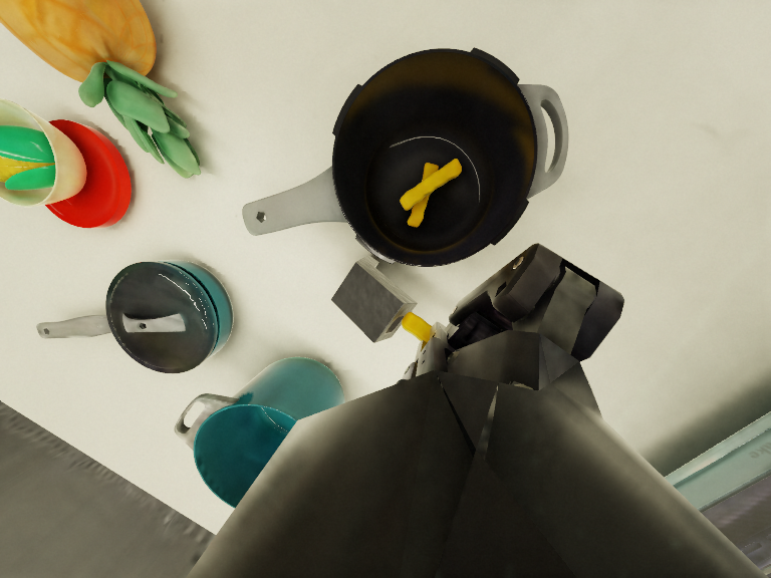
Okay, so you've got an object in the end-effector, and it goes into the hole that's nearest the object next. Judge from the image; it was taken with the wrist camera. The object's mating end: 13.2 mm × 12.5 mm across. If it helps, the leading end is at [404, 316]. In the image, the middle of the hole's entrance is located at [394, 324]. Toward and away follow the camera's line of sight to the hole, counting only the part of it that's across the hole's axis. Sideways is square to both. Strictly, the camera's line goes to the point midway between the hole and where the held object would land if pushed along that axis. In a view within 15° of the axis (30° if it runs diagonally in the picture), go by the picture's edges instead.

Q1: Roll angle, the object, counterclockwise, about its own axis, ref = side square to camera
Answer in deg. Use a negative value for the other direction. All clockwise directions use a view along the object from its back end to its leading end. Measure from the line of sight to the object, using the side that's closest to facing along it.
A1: -9.6
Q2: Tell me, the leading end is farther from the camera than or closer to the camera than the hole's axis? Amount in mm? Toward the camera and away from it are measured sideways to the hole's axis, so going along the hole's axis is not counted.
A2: Can't tell exactly from this view: probably between 10.0 mm closer and 3.0 mm farther. A closer look or another angle would help.
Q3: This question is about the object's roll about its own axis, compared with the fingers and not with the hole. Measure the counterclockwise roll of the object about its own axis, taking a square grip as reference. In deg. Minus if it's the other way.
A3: -24.7
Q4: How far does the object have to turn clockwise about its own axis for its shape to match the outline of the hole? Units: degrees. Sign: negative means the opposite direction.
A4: -25.3
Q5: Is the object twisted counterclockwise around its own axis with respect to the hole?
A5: No
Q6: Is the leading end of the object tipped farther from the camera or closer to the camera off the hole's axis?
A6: Closer
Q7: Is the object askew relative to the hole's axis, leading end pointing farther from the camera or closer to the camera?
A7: Closer
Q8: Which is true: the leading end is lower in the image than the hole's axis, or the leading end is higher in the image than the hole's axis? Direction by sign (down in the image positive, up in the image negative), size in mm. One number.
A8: -8.6
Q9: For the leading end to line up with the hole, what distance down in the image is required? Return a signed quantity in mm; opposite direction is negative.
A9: +8.6
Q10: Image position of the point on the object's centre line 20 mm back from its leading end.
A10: [426, 334]
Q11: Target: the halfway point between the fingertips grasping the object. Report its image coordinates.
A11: [439, 340]
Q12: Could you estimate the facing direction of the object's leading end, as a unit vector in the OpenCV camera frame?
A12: [-0.76, -0.59, 0.27]
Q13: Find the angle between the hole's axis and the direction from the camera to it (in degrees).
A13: 76.0 degrees
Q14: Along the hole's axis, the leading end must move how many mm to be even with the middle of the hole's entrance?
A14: 2.5 mm
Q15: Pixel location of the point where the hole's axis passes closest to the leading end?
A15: [397, 326]
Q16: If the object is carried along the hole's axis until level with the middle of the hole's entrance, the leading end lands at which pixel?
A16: [401, 314]
